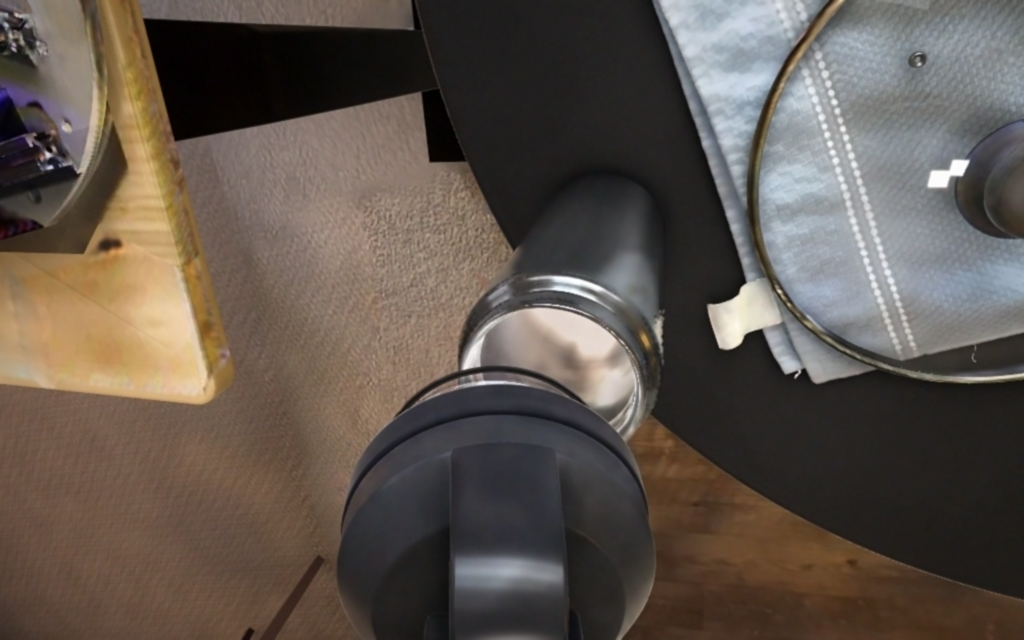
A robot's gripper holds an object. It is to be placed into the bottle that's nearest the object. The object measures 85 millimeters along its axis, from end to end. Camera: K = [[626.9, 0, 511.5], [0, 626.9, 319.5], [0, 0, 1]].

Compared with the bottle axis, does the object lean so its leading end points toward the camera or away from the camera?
away
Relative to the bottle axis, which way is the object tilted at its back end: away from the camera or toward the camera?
toward
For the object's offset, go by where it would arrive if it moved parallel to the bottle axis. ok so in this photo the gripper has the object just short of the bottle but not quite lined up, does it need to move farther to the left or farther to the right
farther to the right
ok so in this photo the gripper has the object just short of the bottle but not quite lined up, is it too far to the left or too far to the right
too far to the left
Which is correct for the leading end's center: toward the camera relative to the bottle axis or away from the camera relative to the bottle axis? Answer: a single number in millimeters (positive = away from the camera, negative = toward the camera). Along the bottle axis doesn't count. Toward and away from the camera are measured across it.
-6.1
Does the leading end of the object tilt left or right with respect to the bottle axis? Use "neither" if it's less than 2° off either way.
left
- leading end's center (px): (494, 463)
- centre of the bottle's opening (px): (548, 391)
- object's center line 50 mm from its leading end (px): (499, 594)
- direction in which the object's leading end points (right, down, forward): [-0.05, -0.38, 0.92]
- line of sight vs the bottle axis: 32°
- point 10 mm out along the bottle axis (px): (543, 404)
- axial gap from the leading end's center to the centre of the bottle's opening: 59.1 mm
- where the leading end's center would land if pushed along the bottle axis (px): (532, 370)
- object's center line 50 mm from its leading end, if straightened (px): (441, 595)
